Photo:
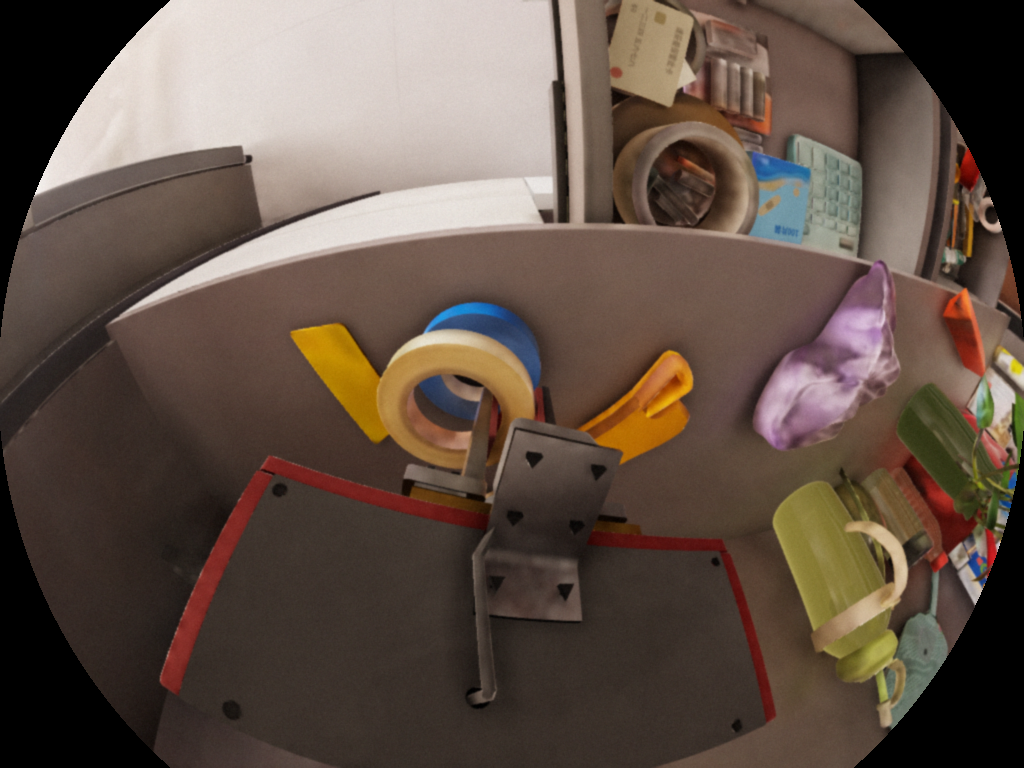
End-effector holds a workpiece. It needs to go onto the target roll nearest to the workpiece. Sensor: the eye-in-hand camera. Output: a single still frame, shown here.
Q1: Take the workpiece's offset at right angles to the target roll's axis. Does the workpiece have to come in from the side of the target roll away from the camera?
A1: No
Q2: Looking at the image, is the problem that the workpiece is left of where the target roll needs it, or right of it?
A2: It's left of it.
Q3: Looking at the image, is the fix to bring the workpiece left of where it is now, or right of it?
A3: The fix is to bring it right.
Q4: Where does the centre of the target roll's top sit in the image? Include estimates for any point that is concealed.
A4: [476, 372]
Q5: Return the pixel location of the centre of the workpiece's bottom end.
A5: [457, 397]
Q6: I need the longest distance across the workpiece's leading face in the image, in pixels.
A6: 150
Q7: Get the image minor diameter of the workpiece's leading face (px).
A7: 121
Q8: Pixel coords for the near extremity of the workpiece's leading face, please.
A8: [470, 330]
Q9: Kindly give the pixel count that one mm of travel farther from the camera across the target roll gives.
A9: 1.5
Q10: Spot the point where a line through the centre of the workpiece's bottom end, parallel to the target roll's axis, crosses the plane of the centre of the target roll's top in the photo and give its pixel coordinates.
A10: [465, 364]
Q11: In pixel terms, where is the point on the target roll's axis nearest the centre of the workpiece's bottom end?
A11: [470, 406]
